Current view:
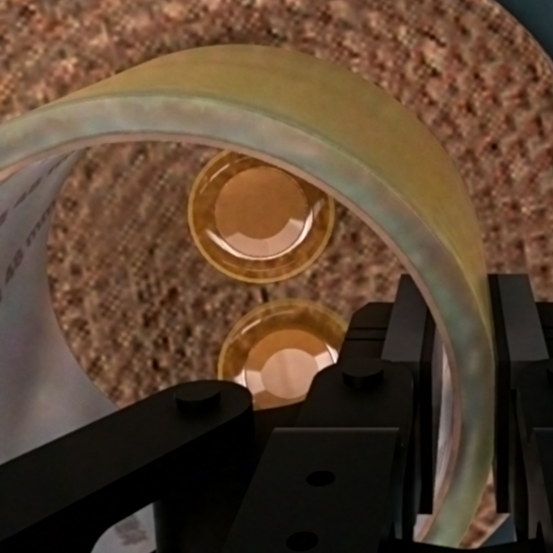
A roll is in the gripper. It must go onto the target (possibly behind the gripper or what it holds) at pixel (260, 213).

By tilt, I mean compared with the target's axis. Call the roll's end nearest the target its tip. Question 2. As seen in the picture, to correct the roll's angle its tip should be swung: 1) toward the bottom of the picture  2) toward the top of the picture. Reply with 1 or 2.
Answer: 1

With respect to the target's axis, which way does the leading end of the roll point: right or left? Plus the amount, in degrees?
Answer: right, 7°

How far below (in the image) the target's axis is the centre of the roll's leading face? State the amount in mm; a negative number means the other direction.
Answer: 11

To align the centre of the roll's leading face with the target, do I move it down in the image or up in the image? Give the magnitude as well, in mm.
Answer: up, 11 mm
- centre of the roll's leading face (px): [252, 278]
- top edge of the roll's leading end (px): [238, 44]
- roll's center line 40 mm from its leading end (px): [197, 373]
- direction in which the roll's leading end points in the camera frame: [-0.03, -0.25, 0.97]
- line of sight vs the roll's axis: 24°
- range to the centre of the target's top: 20.2 cm
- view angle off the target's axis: 7°
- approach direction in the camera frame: [-0.15, -0.05, 0.99]
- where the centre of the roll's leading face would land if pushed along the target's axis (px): [259, 265]
